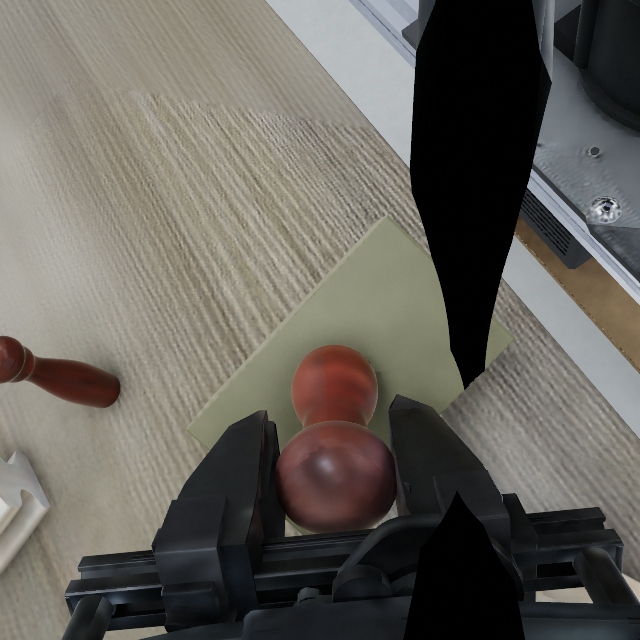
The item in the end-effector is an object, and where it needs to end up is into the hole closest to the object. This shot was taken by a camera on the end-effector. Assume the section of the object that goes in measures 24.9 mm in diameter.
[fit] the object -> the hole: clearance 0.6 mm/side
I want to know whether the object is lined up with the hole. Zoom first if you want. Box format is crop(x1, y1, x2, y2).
crop(200, 280, 470, 550)
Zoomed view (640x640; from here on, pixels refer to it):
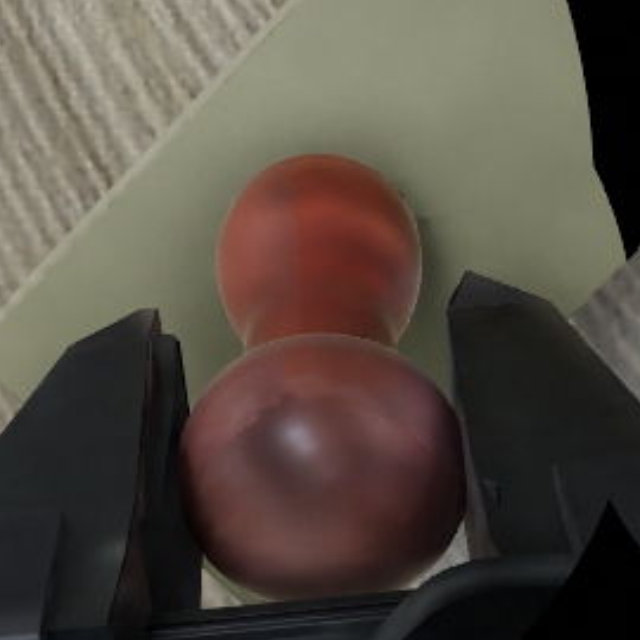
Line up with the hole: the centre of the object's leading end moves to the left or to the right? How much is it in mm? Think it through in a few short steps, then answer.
Leading end at (318, 236), hole at (320, 253)
Gap along the axis ≈ 6.2 mm
Pushed straight in, it lands at (317, 226)
Its miss has a component of 2.7 px to the left
Scale that way ≈ 7.69 px/mm
Offset = 2.7 / 7.69 = 0.4 mm
Final answer: 0.4 mm right
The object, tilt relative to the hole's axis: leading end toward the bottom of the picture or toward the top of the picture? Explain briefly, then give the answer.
Leading end at (318, 236)
50 mm back along its center line: (322, 493)
If it were straight, that would be at (323, 358)
The difference has a component of 141.9 px toward the bottom of the picture
At about 10.52 px/mm, that's 141.9 / 10.52 = 13.5 mm
Its tail end leans asin(13.5 / 50) = 16° that way, so its leading end points toward the top of the picture
Final answer: up
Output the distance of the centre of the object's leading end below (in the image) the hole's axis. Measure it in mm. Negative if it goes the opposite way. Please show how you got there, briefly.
Leading end at (318, 236), hole at (320, 253)
Gap along the axis ≈ 6.2 mm
Pushed straight in, it lands at (317, 226)
Its miss has a component of 27.2 px toward the top of the picture
Scale that way ≈ 7.53 px/mm
Offset = 27.2 / 7.53 = 3.6 mm
Final answer: -3.6
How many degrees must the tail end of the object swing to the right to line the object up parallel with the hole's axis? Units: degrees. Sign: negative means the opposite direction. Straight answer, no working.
0
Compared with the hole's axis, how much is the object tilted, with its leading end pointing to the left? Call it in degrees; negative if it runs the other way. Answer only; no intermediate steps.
0
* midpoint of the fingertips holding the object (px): (317, 385)
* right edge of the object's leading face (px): (413, 237)
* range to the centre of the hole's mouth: 18.5 cm
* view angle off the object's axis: 28 deg
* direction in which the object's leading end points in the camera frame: [0.01, -0.38, 0.92]
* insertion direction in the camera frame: [0.01, -0.12, 0.99]
